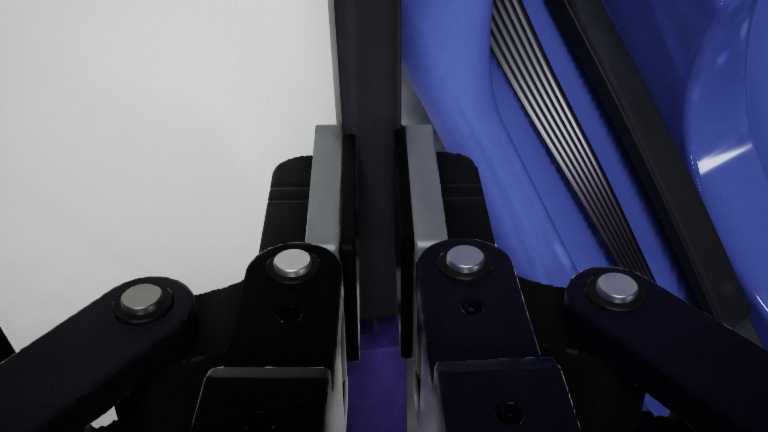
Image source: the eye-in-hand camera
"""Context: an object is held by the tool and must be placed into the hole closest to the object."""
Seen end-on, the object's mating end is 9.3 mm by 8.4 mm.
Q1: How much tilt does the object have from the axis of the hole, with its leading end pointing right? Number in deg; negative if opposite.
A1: +1
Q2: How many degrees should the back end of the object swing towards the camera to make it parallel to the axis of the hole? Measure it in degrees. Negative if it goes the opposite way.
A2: -1
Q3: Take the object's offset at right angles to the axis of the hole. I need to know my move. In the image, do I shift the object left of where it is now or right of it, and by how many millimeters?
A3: Left of it, 5.1 mm
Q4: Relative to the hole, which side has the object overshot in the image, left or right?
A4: Right
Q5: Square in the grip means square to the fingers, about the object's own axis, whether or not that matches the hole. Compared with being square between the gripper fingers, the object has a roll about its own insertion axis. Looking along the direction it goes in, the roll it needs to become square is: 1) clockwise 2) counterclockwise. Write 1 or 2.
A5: 1
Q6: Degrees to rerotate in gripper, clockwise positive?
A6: +11°
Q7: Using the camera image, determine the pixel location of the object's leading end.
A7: (373,306)
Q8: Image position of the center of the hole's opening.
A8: (347,319)
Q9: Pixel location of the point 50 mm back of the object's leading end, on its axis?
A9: (365,58)
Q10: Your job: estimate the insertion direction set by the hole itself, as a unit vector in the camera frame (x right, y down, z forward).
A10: [0.01, 0.87, 0.49]
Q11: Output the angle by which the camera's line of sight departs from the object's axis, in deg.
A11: 54 deg
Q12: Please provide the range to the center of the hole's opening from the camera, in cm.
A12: 16.1 cm
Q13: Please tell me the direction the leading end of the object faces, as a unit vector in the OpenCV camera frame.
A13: [0.02, 0.87, 0.50]
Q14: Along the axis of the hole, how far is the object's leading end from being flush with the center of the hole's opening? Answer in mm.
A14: 3.0 mm
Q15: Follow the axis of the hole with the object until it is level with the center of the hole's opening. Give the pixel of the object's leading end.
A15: (373,319)
